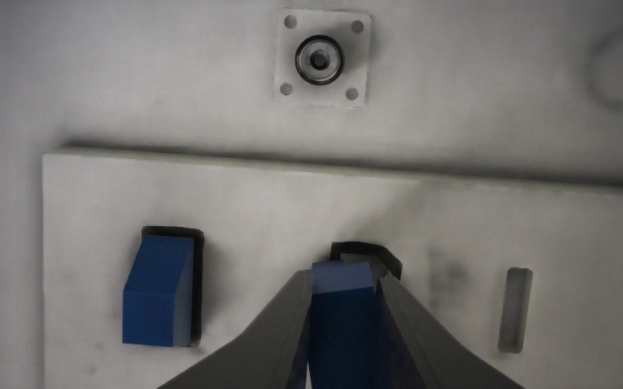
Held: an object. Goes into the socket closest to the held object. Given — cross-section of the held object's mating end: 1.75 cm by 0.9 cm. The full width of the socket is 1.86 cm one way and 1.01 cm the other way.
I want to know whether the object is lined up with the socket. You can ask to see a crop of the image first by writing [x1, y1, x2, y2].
[230, 169, 450, 389]
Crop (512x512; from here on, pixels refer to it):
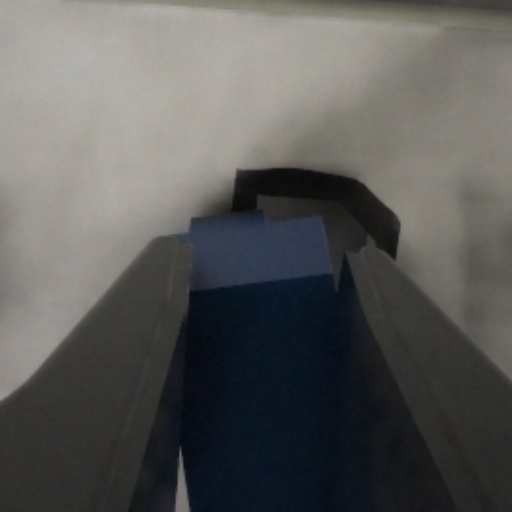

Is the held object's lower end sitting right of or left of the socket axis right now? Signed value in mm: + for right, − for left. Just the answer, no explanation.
-4

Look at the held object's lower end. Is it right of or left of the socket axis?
left

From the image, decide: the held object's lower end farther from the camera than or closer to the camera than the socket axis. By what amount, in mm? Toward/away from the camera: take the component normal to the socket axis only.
0 mm

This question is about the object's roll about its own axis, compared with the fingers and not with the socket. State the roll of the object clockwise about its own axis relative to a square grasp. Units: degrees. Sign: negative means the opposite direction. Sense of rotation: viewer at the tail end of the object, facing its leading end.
-11

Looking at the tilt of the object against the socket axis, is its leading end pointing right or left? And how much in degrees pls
left, 1°

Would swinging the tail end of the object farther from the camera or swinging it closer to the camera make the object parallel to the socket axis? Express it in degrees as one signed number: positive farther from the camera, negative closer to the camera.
2

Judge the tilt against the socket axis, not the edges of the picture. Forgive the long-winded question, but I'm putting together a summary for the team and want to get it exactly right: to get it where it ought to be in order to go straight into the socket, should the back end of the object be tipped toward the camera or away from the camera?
Away

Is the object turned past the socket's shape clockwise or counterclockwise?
counterclockwise

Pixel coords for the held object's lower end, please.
(260, 315)

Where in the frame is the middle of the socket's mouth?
(309, 307)

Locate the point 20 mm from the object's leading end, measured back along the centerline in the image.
(264, 405)

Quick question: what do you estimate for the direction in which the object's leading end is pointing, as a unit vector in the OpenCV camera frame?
[0.03, -0.17, 0.99]

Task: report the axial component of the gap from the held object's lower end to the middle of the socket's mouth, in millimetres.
2 mm

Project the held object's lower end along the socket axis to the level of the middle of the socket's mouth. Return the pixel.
(260, 306)

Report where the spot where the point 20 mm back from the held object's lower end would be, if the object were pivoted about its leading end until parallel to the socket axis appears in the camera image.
(262, 417)
